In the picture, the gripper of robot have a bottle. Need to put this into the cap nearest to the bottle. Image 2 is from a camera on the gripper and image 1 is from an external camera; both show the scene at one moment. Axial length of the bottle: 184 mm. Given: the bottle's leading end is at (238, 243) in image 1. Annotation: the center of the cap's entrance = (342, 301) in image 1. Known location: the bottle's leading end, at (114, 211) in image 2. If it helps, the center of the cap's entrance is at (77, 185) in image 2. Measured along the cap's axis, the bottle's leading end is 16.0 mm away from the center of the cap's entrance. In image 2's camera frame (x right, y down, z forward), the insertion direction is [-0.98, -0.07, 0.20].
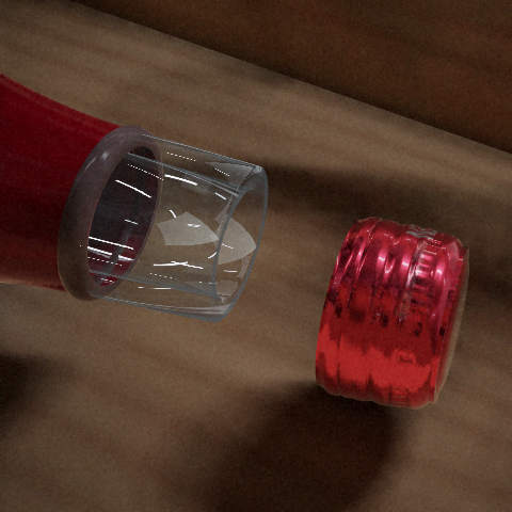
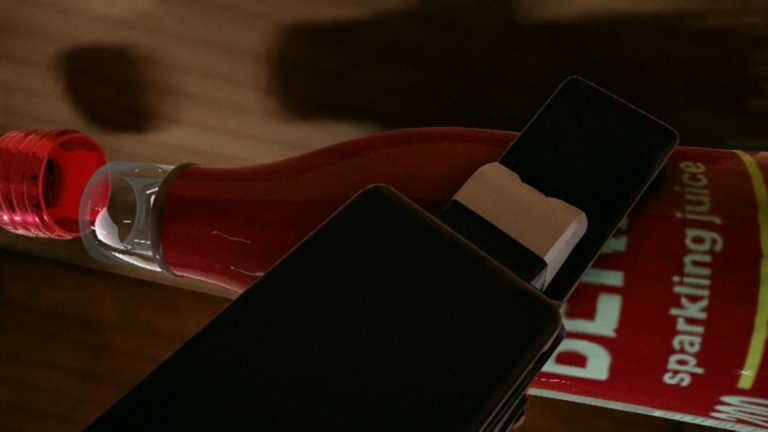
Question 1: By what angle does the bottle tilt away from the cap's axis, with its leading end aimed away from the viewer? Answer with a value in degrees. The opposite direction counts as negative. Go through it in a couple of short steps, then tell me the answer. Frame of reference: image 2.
If it were straight, the bottle would be seen about 55° from end-on
It's seen about 54° from end-on
Its rear end leans 55 - 54 = 1° toward the viewer, so its leading end points away from the viewer
=> +1

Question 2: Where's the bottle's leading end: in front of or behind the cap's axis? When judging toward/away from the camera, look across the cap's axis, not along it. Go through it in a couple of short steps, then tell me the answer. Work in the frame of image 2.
Image 2: leading end at (114, 211), cap at (77, 185)
Image 1: leading end at (238, 243), cap at (342, 301)
Let g be the gap along the axis, d the offset away from image 2's camera, and s the offset downward in image 2
s ≈ 6.0 mm
In image 2 it looks 8.2 mm out along the axis: 0.79 g + 0.62 d - 0.01 s = 8.2
In image 1 it looks 17.1 mm out along the axis: 0.98 g - 0.18 d + 0.02 s = 17.1
Solving: g = 16.0 mm, d = -7.1 mm
=> in front

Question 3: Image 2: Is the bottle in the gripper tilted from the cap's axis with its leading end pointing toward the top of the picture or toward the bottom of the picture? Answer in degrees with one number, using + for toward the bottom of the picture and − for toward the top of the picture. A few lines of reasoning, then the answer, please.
Leading end at (114, 211)
50 mm back along its center line: (310, 236)
If it were straight, that would be at (312, 226)
The difference has a component of 9.2 px toward the bottom of the picture
At about 4.46 px/mm, that's 9.2 / 4.46 = 2.1 mm
Its rear end leans asin(2.1 / 50) = 2° that way, so its leading end points toward the top of the picture
=> -2
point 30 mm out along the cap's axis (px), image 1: (157, 263)
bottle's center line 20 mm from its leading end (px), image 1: (111, 211)
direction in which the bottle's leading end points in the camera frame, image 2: [-0.97, -0.11, 0.21]
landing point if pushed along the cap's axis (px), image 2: (56, 207)
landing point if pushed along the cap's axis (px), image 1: (341, 265)

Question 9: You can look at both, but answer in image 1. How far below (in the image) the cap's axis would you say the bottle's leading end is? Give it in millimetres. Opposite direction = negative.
-5.5

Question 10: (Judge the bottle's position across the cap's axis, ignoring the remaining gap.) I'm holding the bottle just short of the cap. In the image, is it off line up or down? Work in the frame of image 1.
up
